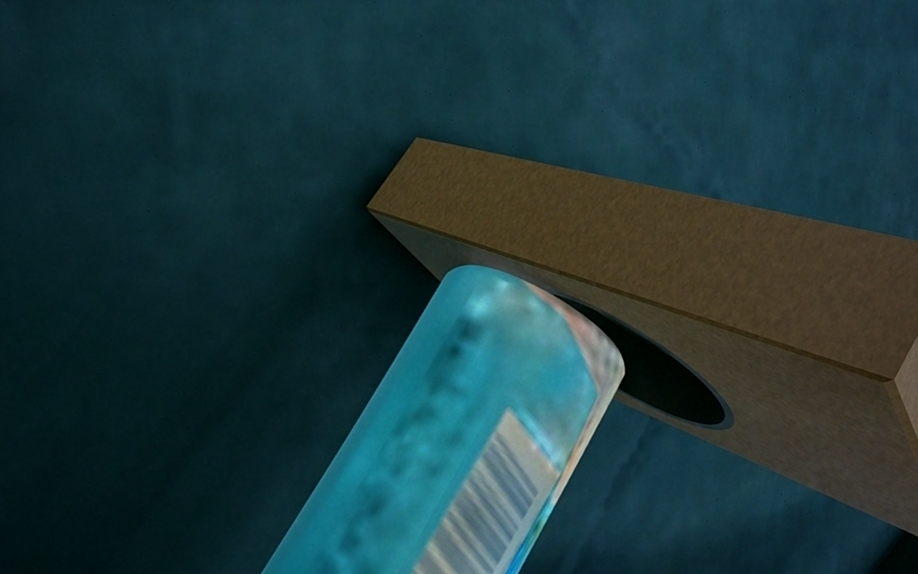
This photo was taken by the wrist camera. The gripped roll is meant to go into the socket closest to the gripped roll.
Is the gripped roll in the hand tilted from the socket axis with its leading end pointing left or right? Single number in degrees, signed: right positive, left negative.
-3
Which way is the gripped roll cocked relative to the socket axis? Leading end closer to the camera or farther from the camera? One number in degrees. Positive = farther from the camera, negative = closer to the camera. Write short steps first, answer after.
If it were straight, the gripped roll would be seen about 77° from end-on
It's seen about 75° from end-on
Its tail end leans 77 - 75 = 2° closer to the camera, so its leading end points farther from the camera
Answer: 2
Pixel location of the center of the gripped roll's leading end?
x=539, y=318
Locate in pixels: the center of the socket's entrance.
x=618, y=359
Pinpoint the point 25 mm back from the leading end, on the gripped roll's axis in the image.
x=482, y=415
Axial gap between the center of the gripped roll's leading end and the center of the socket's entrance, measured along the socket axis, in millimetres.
2.0 mm
